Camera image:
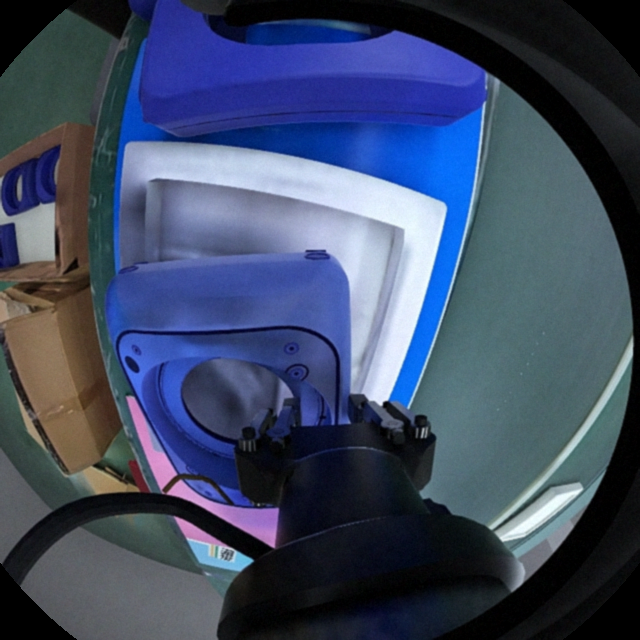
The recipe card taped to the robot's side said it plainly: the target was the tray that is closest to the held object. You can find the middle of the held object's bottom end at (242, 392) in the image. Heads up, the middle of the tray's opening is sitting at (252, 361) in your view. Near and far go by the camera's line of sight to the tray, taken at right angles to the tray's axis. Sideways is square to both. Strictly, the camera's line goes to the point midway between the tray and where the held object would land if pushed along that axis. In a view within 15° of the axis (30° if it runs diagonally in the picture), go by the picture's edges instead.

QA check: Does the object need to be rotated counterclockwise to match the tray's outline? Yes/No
No

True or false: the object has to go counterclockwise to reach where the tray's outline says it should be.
False.

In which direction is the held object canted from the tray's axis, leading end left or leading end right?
left

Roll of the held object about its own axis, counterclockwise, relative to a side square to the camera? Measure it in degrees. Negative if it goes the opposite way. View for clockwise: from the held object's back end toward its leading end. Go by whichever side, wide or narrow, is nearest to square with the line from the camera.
20.3

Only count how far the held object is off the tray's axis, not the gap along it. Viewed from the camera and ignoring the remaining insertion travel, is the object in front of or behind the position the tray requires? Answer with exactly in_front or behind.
behind

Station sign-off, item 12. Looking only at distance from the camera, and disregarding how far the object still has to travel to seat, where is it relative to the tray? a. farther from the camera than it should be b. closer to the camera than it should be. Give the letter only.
a

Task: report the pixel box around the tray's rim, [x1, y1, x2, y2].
[143, 178, 403, 460]

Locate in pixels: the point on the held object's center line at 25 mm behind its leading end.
(237, 412)

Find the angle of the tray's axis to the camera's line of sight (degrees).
35.4

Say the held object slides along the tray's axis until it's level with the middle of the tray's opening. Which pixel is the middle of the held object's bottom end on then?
(246, 379)
